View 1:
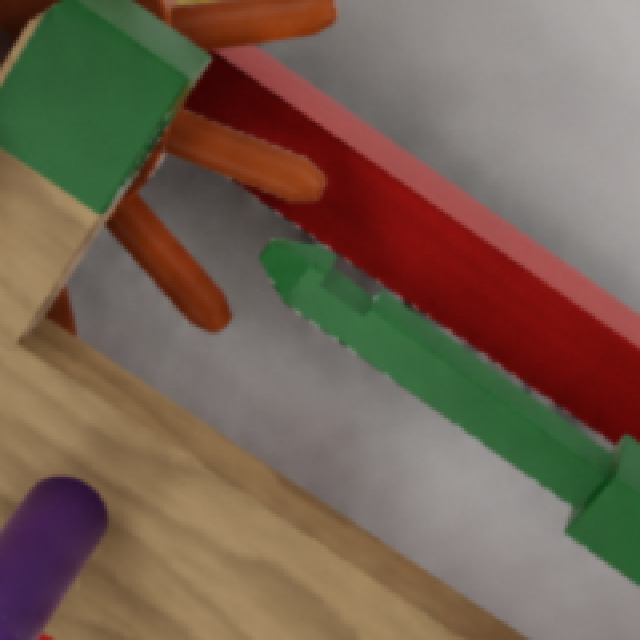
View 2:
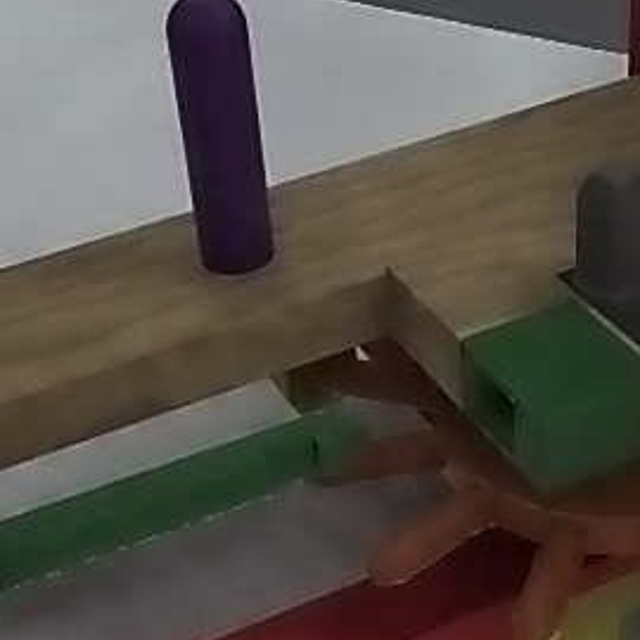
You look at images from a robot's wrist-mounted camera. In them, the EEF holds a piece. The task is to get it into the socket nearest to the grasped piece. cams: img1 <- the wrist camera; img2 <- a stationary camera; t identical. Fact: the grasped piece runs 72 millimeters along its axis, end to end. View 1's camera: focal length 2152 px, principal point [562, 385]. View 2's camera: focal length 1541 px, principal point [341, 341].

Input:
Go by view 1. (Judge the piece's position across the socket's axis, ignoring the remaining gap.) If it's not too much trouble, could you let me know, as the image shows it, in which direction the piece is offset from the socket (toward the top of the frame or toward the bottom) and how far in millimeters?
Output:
Toward the bottom of the frame, 2 mm
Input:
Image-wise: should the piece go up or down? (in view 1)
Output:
Up
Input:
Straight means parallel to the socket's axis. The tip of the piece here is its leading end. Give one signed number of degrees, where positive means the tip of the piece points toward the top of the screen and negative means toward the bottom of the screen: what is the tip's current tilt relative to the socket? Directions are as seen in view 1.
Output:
1.6
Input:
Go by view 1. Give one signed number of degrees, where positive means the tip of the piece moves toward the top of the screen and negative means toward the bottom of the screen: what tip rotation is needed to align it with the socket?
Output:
-1.6
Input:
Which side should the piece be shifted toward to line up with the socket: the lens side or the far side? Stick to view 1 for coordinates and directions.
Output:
the far side
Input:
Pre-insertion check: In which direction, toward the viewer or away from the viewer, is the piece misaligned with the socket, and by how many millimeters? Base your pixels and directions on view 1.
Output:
Toward the viewer, 3 mm
